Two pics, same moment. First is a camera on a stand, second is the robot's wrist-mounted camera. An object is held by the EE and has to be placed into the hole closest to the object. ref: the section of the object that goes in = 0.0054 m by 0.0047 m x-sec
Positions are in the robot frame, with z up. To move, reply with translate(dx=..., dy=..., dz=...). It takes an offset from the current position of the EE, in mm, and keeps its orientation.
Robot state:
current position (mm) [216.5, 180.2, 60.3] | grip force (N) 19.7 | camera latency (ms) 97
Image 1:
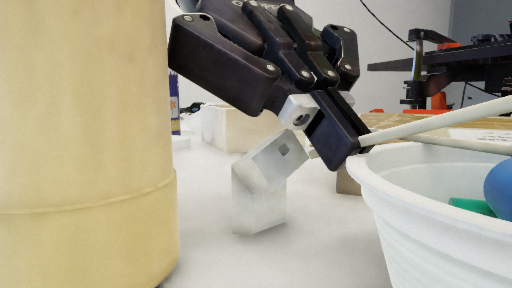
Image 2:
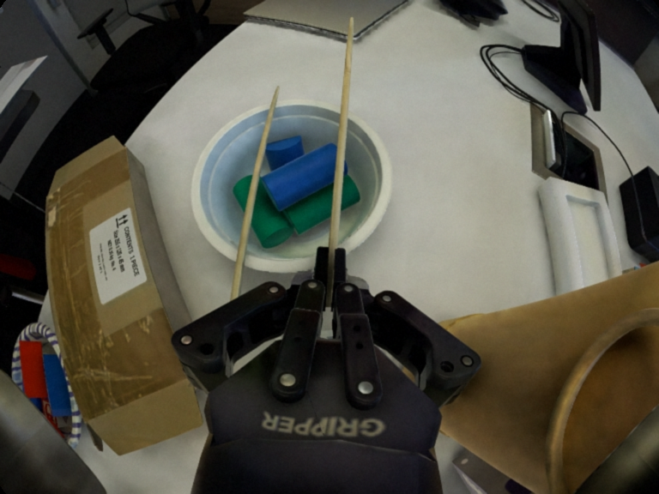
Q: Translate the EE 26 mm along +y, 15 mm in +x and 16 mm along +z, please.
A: translate(dx=15.0, dy=26.0, dz=16.0)
